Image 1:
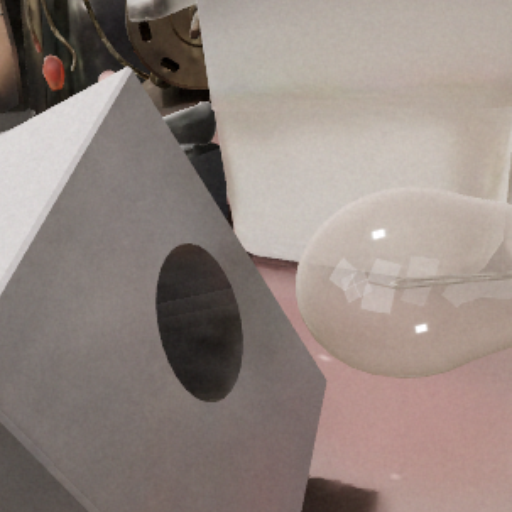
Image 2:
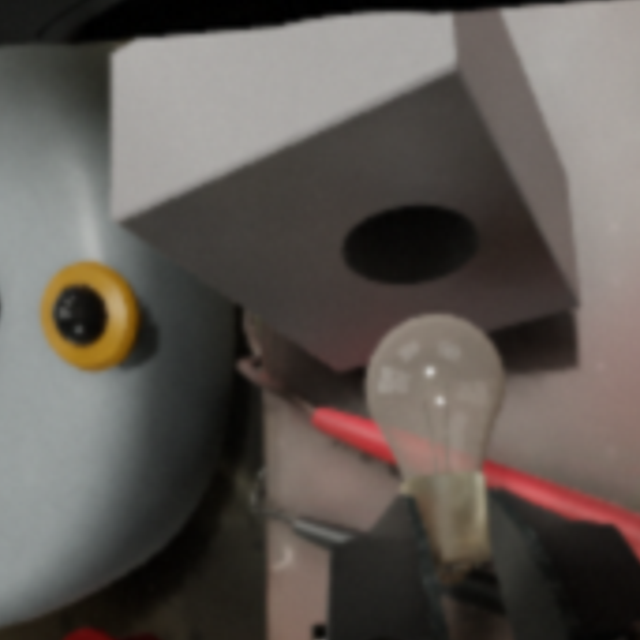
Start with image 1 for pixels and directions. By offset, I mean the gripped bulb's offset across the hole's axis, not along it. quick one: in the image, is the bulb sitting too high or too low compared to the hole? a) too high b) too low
a
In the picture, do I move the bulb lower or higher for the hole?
Move it lower in the picture.
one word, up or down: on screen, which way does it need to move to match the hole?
down
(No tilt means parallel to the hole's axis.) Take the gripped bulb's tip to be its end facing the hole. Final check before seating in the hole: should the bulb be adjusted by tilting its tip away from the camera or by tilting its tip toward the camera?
It should be adjusted by tilting its tip 4° away from the camera.
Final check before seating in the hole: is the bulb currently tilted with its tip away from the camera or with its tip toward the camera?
It is tilted with its tip 4° toward the camera.
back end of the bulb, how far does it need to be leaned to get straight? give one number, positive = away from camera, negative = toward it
-4°
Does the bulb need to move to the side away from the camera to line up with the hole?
No
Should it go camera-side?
Yes.
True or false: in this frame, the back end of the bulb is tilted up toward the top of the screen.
False
